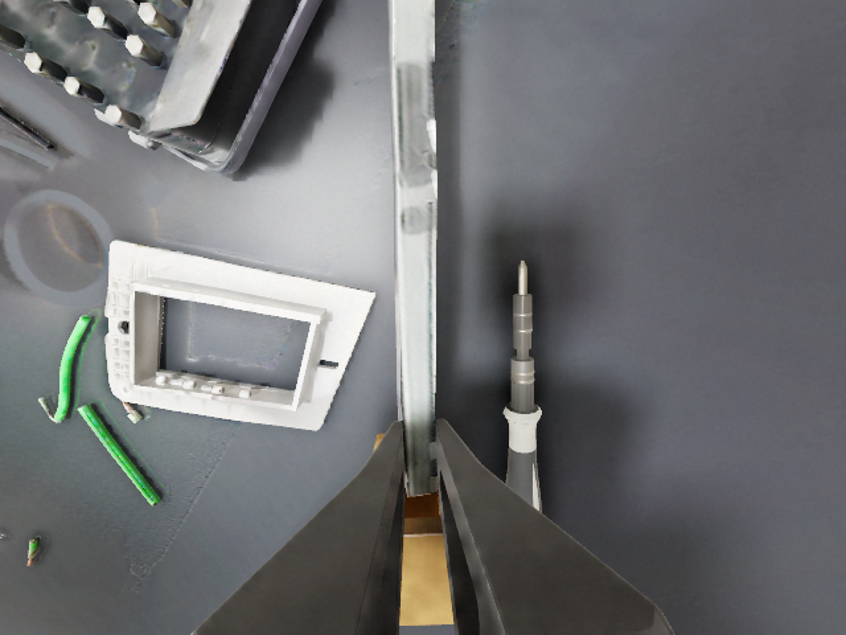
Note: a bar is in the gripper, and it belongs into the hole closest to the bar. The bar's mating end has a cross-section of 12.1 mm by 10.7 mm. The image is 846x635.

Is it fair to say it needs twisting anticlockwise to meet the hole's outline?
No
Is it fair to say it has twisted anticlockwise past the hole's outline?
Yes
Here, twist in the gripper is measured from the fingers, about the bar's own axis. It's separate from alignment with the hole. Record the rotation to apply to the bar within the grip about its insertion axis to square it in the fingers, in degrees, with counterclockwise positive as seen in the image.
-10°
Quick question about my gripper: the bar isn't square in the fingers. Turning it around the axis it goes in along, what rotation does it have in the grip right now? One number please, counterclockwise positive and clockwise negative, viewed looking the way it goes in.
10°
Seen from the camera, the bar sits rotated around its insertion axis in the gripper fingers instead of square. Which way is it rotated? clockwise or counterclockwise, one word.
counterclockwise
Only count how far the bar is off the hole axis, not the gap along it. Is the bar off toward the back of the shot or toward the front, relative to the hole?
Toward the back
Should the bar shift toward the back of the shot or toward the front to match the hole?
Toward the front
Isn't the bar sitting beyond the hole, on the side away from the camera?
Yes
